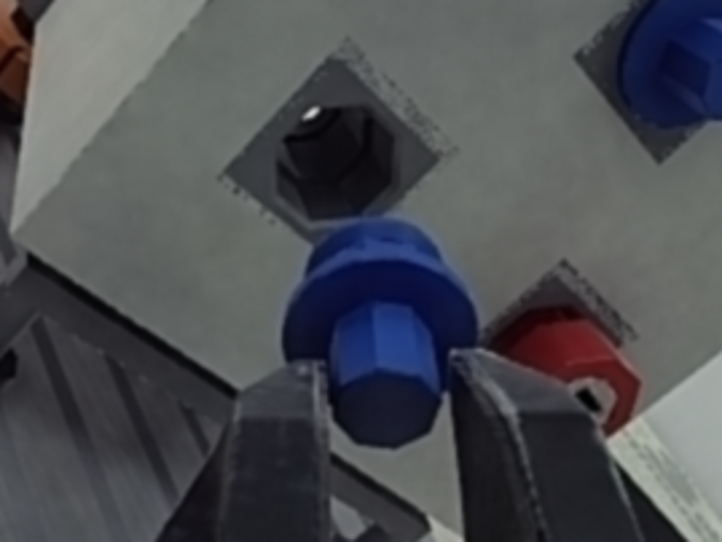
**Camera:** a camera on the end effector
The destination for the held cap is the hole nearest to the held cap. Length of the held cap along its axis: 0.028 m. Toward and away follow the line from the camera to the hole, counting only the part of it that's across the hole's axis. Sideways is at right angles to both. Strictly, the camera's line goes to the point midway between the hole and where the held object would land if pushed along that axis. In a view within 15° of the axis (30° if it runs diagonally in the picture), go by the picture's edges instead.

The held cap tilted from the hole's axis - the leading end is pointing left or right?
Right
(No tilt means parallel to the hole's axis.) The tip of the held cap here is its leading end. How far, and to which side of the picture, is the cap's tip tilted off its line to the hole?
11° to the right
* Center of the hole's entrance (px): (337, 167)
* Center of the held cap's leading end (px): (372, 271)
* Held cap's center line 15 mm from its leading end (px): (379, 339)
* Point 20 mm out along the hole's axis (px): (368, 225)
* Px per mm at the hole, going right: 6.5
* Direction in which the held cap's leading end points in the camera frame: [0.02, -0.64, 0.77]
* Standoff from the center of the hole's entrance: 32.0 mm
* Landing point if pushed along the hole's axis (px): (322, 170)
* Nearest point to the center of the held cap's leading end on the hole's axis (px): (391, 268)
